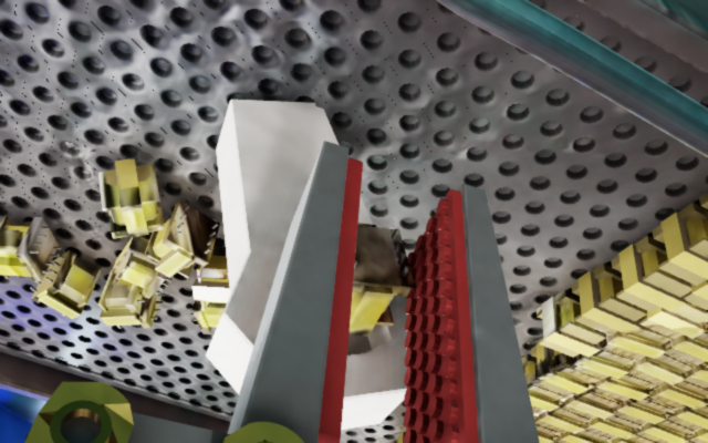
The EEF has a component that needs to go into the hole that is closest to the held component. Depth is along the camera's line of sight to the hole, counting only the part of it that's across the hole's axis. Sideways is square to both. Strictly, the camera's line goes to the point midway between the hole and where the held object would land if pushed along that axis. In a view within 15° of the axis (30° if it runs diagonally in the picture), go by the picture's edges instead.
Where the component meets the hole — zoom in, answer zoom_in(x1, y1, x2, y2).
zoom_in(220, 210, 450, 440)
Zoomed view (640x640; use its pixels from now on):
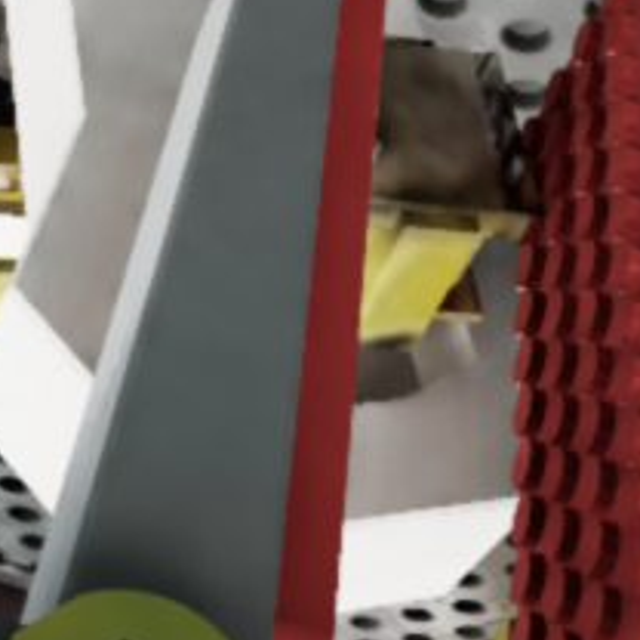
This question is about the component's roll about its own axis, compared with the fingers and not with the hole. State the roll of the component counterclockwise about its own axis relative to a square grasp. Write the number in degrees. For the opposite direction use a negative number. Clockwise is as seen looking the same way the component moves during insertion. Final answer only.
12.8
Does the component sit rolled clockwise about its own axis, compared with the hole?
Yes
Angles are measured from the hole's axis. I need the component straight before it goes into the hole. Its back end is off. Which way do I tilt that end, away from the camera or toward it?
Toward the camera.
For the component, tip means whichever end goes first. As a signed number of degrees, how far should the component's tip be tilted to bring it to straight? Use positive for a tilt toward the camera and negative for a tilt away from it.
-8.1°
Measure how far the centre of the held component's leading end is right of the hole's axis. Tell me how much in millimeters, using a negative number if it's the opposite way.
1.9
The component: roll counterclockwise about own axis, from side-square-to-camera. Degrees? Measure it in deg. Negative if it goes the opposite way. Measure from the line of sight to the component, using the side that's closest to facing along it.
30.0
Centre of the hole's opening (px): (318, 260)
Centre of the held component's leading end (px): (357, 248)
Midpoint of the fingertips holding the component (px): (456, 32)
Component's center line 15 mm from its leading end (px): (429, 111)
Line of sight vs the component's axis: 44.0°
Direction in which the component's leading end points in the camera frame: [-0.33, 0.69, 0.65]
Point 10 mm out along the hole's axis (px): (362, 191)
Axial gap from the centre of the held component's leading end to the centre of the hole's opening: 3.7 mm
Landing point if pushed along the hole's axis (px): (341, 273)
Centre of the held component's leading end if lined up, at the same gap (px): (334, 235)
